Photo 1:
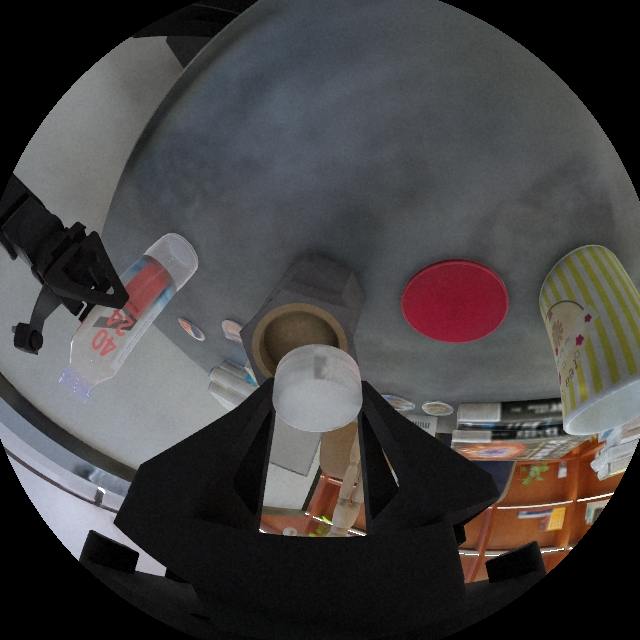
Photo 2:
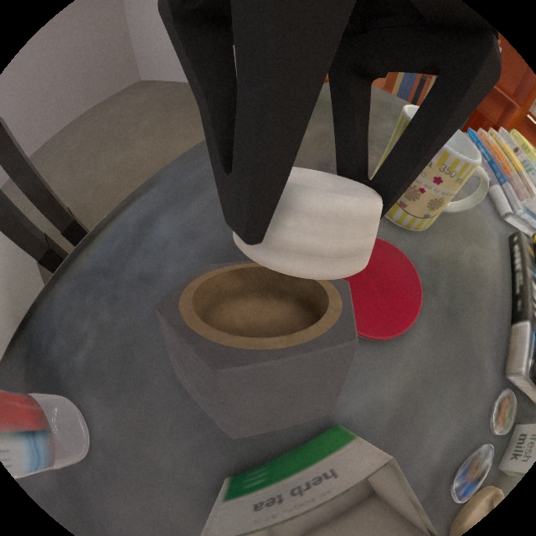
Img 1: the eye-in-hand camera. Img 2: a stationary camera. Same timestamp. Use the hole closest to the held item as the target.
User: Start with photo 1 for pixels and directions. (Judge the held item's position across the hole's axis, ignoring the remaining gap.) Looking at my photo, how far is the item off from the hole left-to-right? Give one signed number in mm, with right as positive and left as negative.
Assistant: +11 mm

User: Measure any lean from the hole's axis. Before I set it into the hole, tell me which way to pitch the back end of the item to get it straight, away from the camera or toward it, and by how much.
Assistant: Toward the camera by 11°

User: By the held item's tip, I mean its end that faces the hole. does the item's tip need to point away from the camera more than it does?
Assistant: yes

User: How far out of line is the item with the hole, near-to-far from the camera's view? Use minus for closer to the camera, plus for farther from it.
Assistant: +6 mm
